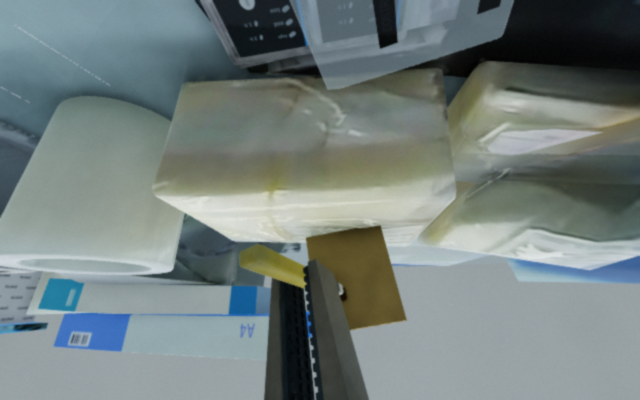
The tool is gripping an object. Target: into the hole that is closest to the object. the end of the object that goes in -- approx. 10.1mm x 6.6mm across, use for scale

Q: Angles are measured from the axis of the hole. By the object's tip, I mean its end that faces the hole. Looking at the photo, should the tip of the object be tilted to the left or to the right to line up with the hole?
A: To the left.
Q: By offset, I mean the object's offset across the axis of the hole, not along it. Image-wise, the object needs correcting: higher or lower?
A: Lower
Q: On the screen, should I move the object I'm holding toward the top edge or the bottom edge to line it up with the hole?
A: bottom
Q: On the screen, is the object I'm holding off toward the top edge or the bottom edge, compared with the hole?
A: top
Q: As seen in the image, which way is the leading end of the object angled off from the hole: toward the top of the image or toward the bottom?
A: bottom
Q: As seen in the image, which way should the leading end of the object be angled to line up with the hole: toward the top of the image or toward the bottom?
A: top
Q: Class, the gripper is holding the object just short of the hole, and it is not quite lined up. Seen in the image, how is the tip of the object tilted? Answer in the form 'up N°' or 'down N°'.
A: down 7°
